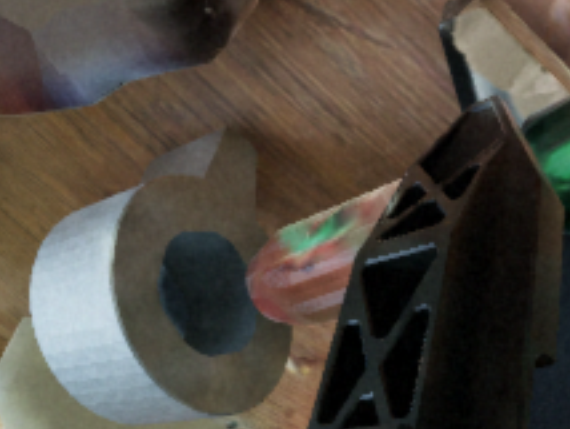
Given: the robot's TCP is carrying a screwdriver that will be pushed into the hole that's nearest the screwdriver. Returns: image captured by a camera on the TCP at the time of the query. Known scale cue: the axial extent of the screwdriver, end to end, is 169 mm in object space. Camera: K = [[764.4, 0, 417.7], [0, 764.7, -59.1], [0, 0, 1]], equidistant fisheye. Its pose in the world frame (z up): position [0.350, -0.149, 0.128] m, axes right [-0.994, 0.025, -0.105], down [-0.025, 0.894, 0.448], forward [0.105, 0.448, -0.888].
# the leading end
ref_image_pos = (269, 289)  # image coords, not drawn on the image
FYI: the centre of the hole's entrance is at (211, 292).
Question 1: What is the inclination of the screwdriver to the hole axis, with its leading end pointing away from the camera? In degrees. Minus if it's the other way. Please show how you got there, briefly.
If it were straight, the screwdriver would be seen about 51° from end-on
It's seen about 53° from end-on
Its tail end leans 53 - 51 = 2° away from the camera, so its leading end points towards the camera
Answer: -2
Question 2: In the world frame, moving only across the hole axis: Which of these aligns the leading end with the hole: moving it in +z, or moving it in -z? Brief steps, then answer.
Move down in the image ≈ -2.5 mm, along [-0.38, 0.63, 0.67]
Move away from the camera ≈ -13.0 mm, along [-0.35, 0.58, -0.74]
z: -2.5 × 0.67 + -13.0 × -0.74 = 7.9 mm
Answer: +z
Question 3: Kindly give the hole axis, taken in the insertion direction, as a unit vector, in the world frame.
[0.85, 0.52, 0.00]
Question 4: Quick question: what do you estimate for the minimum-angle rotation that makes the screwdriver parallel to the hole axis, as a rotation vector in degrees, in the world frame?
[-2, 3, -1]
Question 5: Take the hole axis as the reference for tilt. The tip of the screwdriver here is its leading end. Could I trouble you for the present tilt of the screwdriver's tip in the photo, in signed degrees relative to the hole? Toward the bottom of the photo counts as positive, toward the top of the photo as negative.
+3°
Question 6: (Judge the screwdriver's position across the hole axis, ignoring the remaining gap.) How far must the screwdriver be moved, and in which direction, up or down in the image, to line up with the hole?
2.5 mm up
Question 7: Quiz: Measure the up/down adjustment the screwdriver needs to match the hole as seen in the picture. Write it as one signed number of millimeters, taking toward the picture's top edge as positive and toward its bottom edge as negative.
+2.5 mm
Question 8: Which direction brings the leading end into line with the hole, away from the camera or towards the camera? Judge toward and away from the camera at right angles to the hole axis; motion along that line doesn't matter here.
towards
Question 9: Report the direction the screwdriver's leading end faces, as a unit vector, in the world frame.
[0.85, 0.53, 0.06]
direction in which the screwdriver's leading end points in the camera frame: [-0.83, 0.48, 0.27]
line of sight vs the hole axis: 47°
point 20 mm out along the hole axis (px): (286, 271)
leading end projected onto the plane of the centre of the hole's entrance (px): (254, 292)
